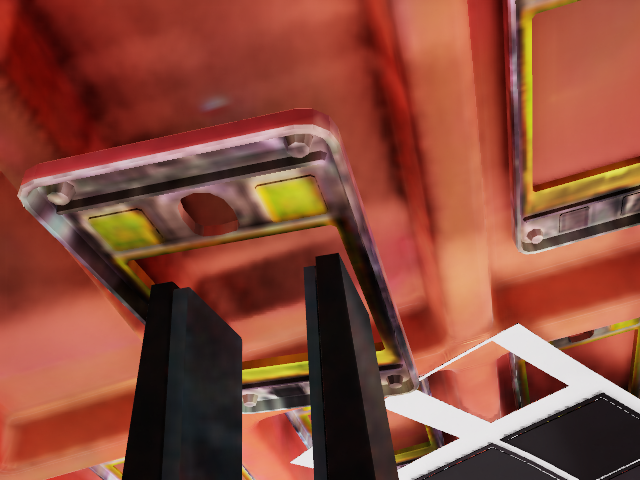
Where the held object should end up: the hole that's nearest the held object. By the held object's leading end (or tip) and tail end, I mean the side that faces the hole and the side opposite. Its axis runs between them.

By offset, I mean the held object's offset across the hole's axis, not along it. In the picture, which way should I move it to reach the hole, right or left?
right

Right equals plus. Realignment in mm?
4.4 mm

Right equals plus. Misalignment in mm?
-4.4 mm

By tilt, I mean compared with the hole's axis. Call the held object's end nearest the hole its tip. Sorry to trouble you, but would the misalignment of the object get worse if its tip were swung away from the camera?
No

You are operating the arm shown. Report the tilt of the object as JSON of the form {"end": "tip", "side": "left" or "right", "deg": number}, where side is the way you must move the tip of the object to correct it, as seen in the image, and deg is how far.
{"end": "tip", "side": "left", "deg": 7}

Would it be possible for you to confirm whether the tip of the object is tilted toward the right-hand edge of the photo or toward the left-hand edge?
It is tilted toward the right-hand edge.

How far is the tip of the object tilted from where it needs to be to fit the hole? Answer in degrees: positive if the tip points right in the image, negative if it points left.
+7°

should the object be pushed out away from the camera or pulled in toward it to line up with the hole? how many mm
pulled in toward the camera, 2.3 mm

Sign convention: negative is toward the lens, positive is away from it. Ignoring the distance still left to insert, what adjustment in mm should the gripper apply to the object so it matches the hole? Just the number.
-2.3
